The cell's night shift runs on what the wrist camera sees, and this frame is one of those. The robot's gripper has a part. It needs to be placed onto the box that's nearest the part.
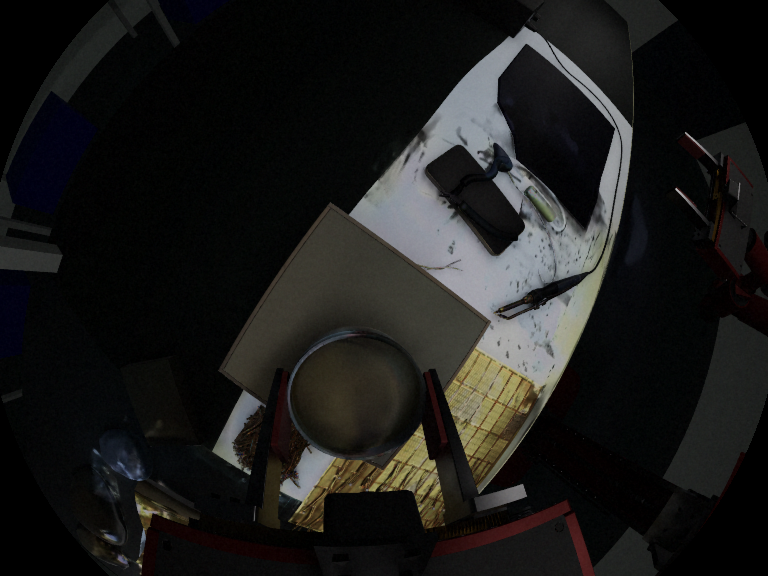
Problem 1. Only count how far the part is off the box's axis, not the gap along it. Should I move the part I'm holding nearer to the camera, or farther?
I should move it nearer.
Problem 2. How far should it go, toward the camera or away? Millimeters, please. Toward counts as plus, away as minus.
+17 mm
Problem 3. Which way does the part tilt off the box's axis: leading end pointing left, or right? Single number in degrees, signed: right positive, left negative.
1
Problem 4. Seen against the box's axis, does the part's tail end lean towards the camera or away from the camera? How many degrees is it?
0°
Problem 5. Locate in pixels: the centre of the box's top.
(356, 350)
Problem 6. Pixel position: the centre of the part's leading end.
(355, 384)
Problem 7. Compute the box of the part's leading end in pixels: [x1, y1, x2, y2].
[296, 325, 413, 434]
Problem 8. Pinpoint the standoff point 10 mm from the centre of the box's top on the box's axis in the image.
(357, 354)
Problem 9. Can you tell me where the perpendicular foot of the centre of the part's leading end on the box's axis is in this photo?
(357, 356)
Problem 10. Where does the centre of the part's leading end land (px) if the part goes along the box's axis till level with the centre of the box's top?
(354, 377)
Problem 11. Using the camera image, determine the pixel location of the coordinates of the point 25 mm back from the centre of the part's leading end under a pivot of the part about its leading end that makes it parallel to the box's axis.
(357, 400)
